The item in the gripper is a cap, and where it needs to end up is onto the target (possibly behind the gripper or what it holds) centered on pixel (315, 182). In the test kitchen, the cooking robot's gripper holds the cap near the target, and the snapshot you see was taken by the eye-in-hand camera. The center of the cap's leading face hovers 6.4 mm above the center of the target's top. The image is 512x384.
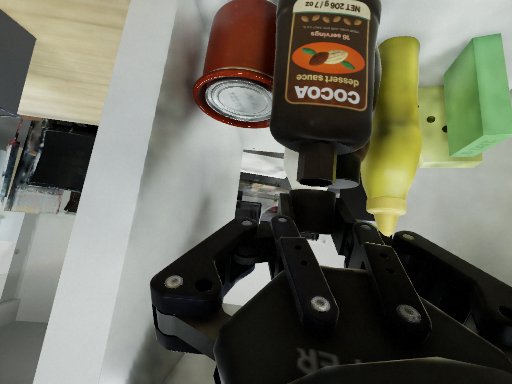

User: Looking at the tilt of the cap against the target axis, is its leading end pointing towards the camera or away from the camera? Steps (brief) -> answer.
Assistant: If it were straight, the cap would be seen about 78° from end-on
It's seen about 83° from end-on
Its tail end leans 83 - 78 = 5° away from the camera, so its leading end points towards the camera
Answer: towards
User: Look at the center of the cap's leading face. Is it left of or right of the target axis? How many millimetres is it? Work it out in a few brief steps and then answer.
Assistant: Leading end at (312, 192), target at (315, 182)
Gap along the axis ≈ 6.4 mm
Pushed straight on, it lands at (312, 182)
Its miss has a component of 2.7 px left
Scale that way ≈ 1.54 px/mm
Offset = 2.7 / 1.54 = 1.8 mm
Answer: 1.8 mm left
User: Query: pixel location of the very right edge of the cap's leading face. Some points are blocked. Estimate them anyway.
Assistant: (336, 193)
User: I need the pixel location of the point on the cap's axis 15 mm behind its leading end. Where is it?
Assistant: (310, 214)
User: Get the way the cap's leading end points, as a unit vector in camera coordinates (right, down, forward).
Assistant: [0.09, -0.99, 0.11]
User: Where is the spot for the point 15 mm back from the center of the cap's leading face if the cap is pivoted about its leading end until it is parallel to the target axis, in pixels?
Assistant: (310, 214)
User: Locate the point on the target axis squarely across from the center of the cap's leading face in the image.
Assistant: (314, 192)
